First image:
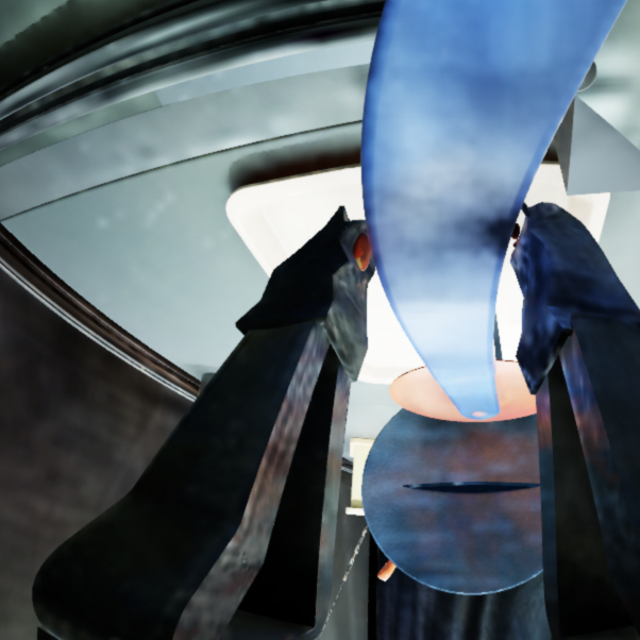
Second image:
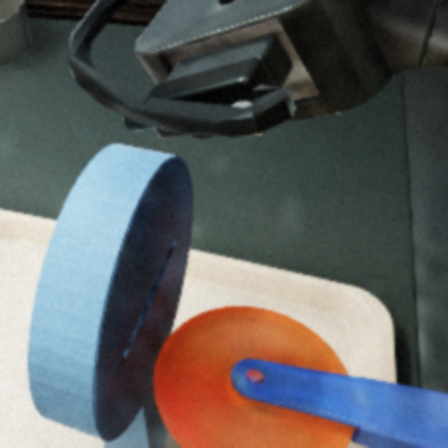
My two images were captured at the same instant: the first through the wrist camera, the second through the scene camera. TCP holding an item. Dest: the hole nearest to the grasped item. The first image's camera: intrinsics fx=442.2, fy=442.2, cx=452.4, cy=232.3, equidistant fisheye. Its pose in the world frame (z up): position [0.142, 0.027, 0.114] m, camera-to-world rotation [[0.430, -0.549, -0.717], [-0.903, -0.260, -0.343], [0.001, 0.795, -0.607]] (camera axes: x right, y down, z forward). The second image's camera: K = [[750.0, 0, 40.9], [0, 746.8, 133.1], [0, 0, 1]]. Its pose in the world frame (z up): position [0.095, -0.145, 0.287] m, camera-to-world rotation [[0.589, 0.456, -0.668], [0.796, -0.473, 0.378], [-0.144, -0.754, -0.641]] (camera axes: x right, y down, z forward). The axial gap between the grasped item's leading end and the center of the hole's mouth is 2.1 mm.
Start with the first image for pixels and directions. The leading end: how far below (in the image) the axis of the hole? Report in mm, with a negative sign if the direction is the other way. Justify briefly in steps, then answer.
Leading end at (477, 421), hole at (473, 487)
Gap along the axis ≈ 2.1 mm
Pushed straight in, it lands at (477, 422)
Its miss has a component of 65.0 px up in the image
Scale that way ≈ 2.45 px/mm
Offset = 65.0 / 2.45 = 26.5 mm
So: -26.5
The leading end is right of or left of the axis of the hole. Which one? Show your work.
Leading end at (477, 421), hole at (473, 487)
Gap along the axis ≈ 2.1 mm
Pushed straight in, it lands at (477, 422)
Its miss has a component of 5.3 px right
Scale that way ≈ 2.58 px/mm
Offset = 5.3 / 2.58 = 2.1 mm
So: right
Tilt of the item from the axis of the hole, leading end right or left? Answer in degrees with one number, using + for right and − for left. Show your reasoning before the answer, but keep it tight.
Leading end at (477, 421)
50 mm back along its center line: (481, 371)
If it were straight, that would be at (479, 383)
The difference has a component of 2.6 px right
At about 3.42 px/mm, that's 2.6 / 3.42 = 0.8 mm
Its rear end leans asin(0.8 / 50) = 1° that way, so its leading end points left
So: -1
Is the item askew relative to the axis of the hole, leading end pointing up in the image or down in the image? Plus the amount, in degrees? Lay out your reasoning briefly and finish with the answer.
Leading end at (477, 421)
50 mm back along its center line: (481, 371)
If it were straight, that would be at (479, 383)
The difference has a component of 12.0 px up in the image
At about 3.19 px/mm, that's 12.0 / 3.19 = 3.8 mm
Its rear end leans asin(3.8 / 50) = 4° that way, so its leading end points down in the image
So: down, 4 deg
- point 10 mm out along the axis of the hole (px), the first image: (473, 485)
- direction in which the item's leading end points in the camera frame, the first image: [0.03, 0.67, 0.75]
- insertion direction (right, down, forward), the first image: [0.04, 0.61, 0.79]
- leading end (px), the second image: (159, 353)
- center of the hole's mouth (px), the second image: (151, 296)
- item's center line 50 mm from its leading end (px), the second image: (319, 413)
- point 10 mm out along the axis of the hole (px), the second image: (183, 305)
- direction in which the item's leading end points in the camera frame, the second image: [-0.89, -0.25, 0.37]
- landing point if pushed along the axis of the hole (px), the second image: (153, 351)
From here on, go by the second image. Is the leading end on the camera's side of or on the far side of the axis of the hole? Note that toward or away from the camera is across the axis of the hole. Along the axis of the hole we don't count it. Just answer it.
far side
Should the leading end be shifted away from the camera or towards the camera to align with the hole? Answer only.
towards
